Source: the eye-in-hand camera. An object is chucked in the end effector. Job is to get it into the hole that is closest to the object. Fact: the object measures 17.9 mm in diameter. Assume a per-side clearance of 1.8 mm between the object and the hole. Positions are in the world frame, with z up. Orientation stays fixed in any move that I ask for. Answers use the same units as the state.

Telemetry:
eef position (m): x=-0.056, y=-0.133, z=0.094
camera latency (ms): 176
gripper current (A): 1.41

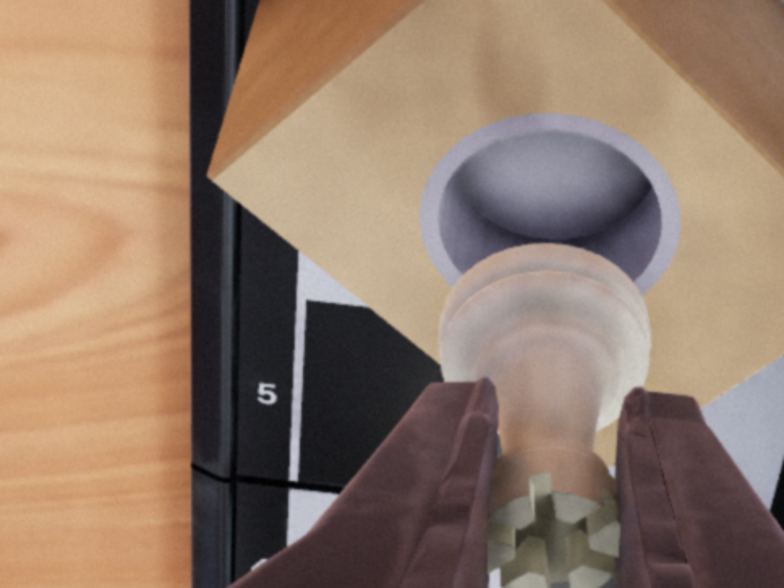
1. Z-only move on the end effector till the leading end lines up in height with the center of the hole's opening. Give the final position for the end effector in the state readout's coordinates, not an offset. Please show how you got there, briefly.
Now at x=-0.056, y=-0.133, z=0.094
Move by x=0.000, y=0.000, z=-0.021
x: -0.056 + 0.000 = -0.056
y: -0.133 + 0.000 = -0.133
z: 0.094 - 0.021 = 0.073
So: x=-0.056, y=-0.133, z=0.073
